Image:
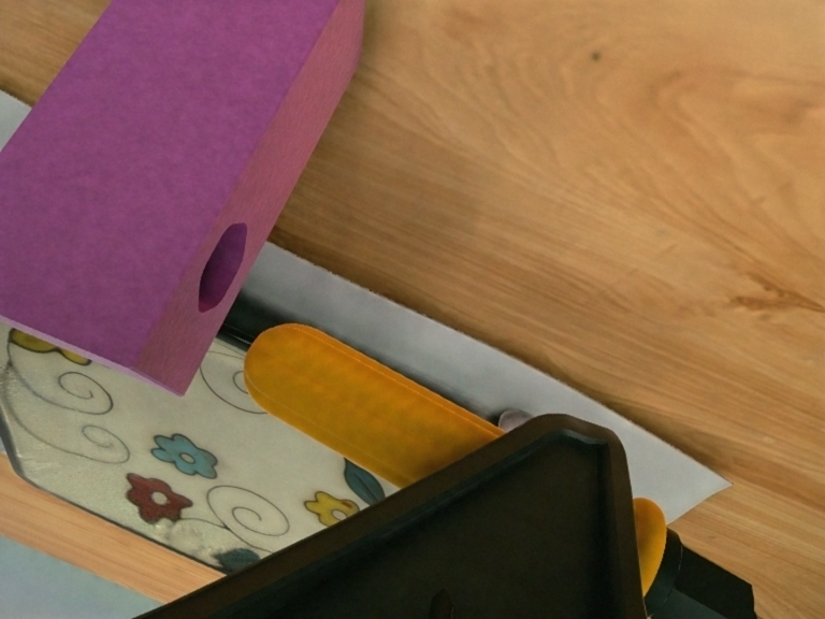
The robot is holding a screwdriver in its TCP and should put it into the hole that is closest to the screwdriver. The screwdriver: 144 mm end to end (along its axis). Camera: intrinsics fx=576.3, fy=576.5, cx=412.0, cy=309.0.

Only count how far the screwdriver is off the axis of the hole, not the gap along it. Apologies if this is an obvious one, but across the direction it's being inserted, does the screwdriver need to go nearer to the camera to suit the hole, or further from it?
further
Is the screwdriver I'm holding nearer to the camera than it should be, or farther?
It's nearer than it should be.
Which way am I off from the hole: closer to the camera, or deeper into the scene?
Closer to the camera.
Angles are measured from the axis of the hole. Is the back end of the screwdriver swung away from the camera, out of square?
No
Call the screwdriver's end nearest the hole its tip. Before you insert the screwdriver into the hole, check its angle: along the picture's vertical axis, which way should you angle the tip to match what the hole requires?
Down
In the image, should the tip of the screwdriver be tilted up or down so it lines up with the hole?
down
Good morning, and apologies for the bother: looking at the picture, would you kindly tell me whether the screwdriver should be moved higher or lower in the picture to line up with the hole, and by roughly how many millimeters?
Higher, by 11.5 mm
